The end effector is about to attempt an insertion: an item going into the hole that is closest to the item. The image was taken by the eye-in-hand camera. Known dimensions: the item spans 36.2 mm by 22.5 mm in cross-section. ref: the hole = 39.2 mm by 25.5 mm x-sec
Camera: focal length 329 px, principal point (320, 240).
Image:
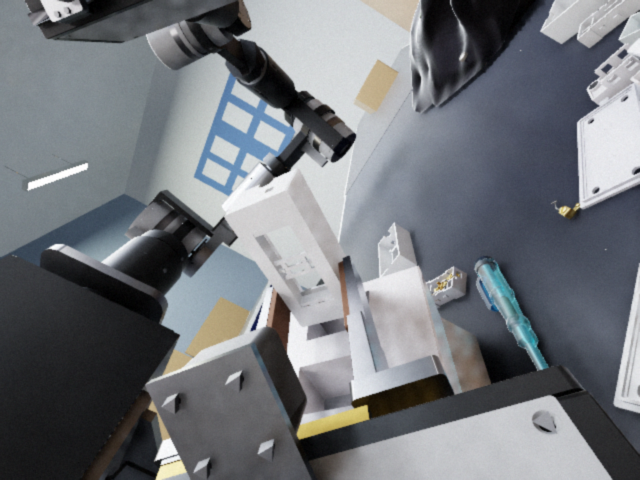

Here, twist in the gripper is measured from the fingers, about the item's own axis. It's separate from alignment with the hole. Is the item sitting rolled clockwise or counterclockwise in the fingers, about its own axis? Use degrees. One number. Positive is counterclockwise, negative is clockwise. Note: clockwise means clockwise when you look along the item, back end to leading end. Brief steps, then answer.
Across its leading end, its midline runs from (303, 313) to (361, 299)
Square in the fingers, that would run from (303, 317) to (360, 295)
So it's rolled about 9° clockwise
So: -9
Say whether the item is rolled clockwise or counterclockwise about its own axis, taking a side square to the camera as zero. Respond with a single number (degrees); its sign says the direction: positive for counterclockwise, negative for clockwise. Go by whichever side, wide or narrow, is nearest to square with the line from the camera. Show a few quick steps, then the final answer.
Across its leading end, its midline runs from (303, 313) to (361, 299)
Square to the camera, that would run from (304, 323) to (358, 289)
So it's rolled about 28° clockwise
So: -28
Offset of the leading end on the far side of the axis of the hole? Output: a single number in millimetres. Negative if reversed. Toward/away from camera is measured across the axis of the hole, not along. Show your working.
Leading end at (331, 306), hole at (337, 315)
Gap along the axis ≈ 3.9 mm
Pushed straight in, it lands at (334, 311)
Its miss has a component of 5.1 px farther from the camera
Scale that way ≈ 1.12 px/mm
Offset = 5.1 / 1.12 = 4.6 mm
So: +4.6
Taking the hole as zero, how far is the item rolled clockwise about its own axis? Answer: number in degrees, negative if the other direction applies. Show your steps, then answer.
Across its leading end, its midline runs from (303, 313) to (361, 299)
Matched to the hole, that would run from (303, 314) to (361, 298)
So it's rolled about 2° clockwise
So: +2
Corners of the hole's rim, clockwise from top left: (309, 308), (369, 290), (370, 323), (304, 341)
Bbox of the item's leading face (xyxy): [300, 285, 361, 328]
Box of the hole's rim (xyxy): [304, 290, 370, 341]
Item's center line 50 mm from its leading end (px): (289, 238)
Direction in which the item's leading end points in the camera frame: [0.44, 0.78, 0.45]
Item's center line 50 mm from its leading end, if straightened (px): (288, 238)
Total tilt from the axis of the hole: 1 deg
